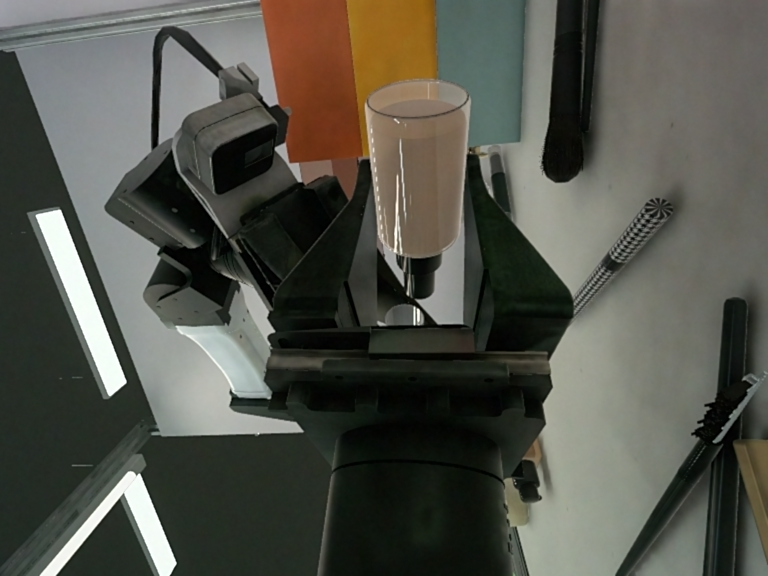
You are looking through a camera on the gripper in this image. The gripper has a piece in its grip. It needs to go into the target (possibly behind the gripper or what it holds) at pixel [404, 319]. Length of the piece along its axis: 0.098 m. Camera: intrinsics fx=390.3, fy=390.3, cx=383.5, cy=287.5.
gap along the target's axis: 25.5 mm

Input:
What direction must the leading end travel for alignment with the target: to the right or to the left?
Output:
left

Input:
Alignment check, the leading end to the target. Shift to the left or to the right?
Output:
left

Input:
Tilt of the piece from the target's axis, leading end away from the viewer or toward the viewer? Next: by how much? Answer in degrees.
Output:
toward, 1°
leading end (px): (419, 289)
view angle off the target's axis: 39°
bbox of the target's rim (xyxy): [385, 305, 422, 333]
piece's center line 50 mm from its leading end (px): (418, 210)
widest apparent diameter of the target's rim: 37 px
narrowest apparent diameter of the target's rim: 28 px
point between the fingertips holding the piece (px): (419, 185)
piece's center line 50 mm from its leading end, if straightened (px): (419, 211)
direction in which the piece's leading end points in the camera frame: [0.07, 0.70, 0.71]
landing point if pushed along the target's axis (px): (419, 319)
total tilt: 1°
